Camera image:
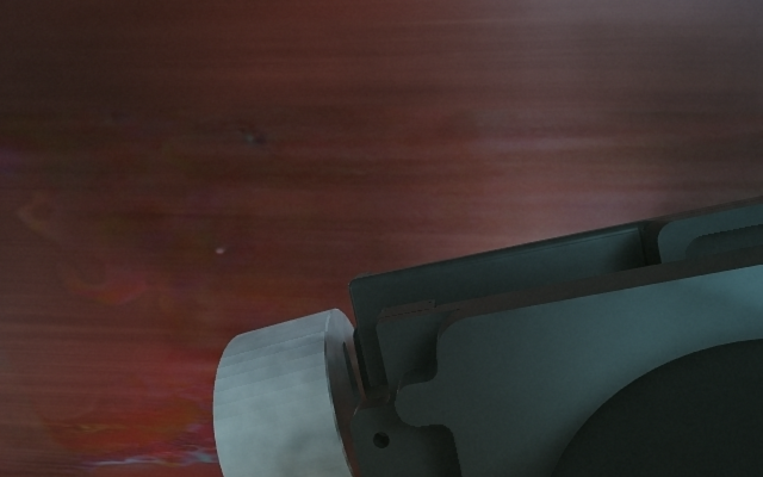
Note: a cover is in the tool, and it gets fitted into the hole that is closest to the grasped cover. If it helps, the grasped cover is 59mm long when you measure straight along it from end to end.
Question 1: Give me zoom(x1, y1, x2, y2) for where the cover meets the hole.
zoom(180, 217, 440, 477)
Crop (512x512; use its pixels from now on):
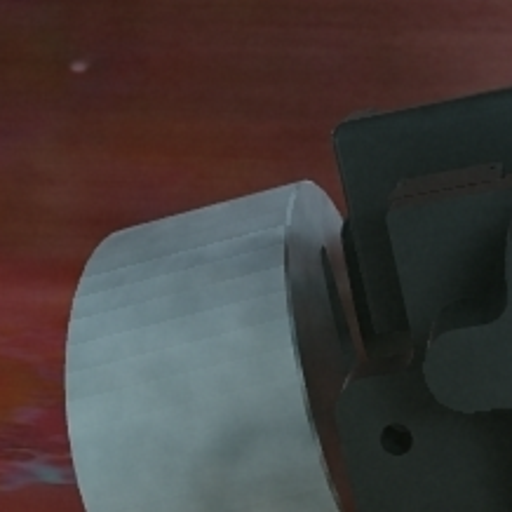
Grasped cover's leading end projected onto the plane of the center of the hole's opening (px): (341, 318)
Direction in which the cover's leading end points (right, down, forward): [-0.98, 0.22, -0.04]
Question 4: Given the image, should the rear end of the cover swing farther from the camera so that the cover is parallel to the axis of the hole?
No
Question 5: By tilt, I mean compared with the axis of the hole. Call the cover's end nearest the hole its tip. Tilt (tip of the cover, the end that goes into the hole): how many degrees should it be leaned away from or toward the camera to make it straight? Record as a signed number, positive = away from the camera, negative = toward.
8.9°
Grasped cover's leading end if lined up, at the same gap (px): (365, 349)
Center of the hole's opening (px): (349, 353)
